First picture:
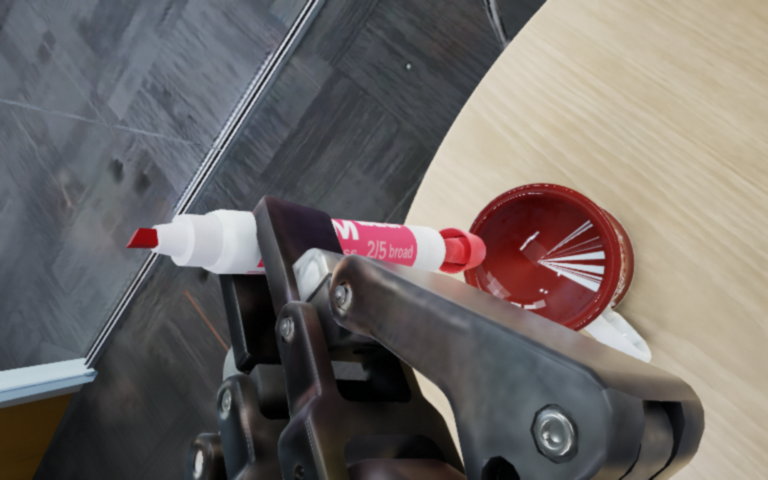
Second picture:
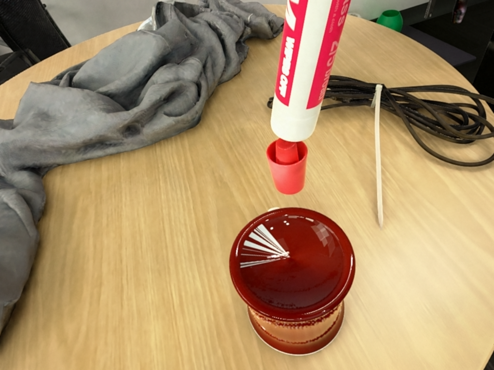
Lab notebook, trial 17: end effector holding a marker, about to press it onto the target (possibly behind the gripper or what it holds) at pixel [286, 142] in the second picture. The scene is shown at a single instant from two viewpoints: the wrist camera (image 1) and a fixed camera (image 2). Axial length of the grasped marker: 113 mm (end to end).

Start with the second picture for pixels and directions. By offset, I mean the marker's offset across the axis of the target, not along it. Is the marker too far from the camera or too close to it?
Too close to the camera, by 1.4 mm.
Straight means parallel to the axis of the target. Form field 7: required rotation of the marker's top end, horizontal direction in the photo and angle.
Left, 10.3°
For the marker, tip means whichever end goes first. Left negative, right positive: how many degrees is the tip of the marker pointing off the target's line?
-10.3°
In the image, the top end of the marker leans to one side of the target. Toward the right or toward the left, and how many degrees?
Toward the right, 10.3°
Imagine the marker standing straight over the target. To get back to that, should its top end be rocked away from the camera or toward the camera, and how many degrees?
Away from the camera, 6.4 degrees.
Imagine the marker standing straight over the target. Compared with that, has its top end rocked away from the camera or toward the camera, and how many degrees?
Toward the camera, 6.4 degrees.
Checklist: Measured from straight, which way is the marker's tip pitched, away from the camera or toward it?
The tip is pitched 6.4° away from the camera.
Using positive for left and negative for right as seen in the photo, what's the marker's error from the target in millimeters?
-3.1 mm
